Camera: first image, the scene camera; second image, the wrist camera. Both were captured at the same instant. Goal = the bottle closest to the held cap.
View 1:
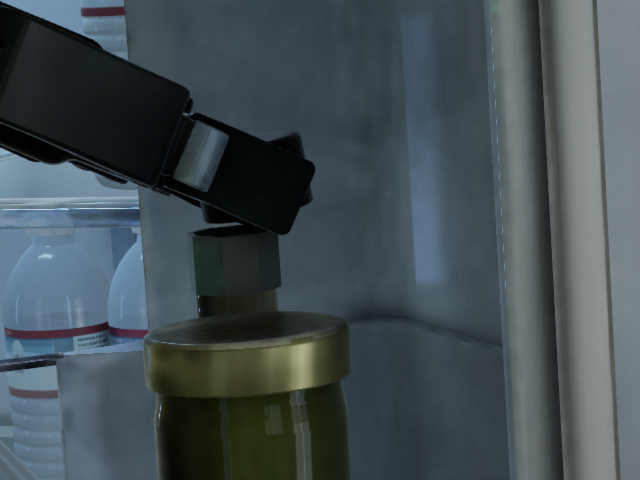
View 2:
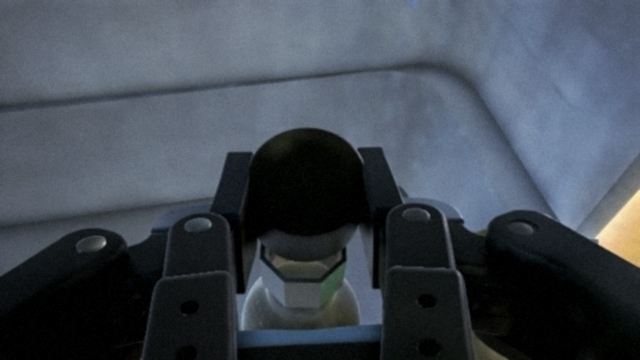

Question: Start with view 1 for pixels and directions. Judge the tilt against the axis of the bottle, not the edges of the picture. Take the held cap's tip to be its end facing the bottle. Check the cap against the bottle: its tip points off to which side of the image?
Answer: Right
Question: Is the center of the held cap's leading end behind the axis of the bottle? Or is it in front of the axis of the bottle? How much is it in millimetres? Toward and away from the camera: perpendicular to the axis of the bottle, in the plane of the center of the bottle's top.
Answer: Behind, 1 mm
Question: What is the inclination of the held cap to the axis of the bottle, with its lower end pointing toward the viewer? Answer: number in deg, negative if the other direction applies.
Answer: -1
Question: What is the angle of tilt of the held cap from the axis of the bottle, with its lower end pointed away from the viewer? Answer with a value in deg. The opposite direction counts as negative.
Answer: 1
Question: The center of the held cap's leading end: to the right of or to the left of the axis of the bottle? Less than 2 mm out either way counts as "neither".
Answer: Right
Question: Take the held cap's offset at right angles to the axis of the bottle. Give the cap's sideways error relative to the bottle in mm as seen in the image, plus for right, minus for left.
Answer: +8 mm
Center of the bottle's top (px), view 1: (231, 230)
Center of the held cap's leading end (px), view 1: (258, 211)
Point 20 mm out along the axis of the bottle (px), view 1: (227, 158)
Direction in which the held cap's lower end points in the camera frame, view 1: [0.18, 0.97, 0.14]
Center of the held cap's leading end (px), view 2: (305, 210)
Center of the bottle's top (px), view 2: (303, 243)
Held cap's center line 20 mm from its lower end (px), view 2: (306, 175)
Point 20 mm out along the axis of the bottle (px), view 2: (304, 203)
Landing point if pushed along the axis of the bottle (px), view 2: (305, 219)
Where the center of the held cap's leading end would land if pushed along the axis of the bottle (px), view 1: (259, 228)
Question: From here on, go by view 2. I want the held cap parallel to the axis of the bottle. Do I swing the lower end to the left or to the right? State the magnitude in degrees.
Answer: 0°
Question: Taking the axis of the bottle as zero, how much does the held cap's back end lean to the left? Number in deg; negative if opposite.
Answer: 0
